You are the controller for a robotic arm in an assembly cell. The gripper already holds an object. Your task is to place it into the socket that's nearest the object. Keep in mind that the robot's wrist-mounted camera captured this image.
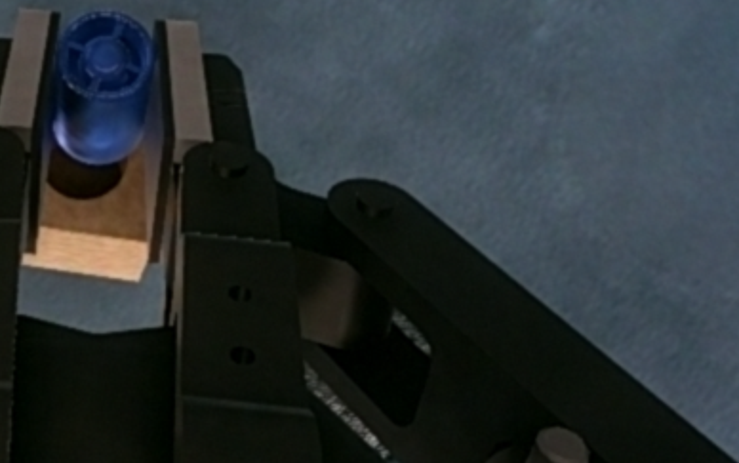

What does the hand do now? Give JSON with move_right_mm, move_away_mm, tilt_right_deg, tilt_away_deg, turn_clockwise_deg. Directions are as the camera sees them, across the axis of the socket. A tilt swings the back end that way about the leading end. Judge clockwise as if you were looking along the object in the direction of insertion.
{"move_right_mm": -2.2, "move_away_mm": -1.5, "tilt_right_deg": 1, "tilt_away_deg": -2, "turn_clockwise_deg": 0}
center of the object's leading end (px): [98, 121]
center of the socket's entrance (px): [82, 155]
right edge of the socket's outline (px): [127, 161]
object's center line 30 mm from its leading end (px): [105, 53]
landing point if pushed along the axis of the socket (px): [95, 149]
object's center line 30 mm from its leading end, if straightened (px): [107, 61]
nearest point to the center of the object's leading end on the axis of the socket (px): [85, 128]
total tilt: 2°
